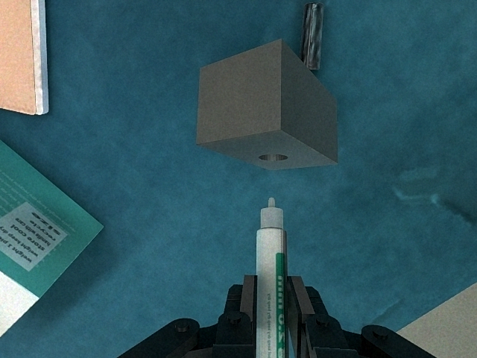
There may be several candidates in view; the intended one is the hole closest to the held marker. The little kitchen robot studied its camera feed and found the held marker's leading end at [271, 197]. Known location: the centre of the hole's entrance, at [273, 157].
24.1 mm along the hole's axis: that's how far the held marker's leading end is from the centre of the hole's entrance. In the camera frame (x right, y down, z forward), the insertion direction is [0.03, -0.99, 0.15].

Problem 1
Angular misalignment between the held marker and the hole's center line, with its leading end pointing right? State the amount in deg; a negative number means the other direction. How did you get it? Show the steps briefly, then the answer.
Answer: Leading end at [271, 197]
50 mm back along its center line: [272, 291]
If it were straight, that would be at [270, 289]
The difference has a component of 1.6 px right
At about 1.92 px/mm, that's 1.6 / 1.92 = 0.8 mm
Its tail end leans asin(0.8 / 50) = 1° that way, so its leading end points left
Answer: -1
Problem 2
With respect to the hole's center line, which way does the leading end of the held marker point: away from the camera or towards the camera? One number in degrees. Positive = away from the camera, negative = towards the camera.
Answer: 12
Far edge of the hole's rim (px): [273, 160]
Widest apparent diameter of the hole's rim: 29 px
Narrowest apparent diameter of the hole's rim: 7 px
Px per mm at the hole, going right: 1.7
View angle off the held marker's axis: 73°
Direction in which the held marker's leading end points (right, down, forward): [0.03, -0.94, 0.35]
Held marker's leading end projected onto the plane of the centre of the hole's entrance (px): [272, 155]
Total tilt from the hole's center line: 12°
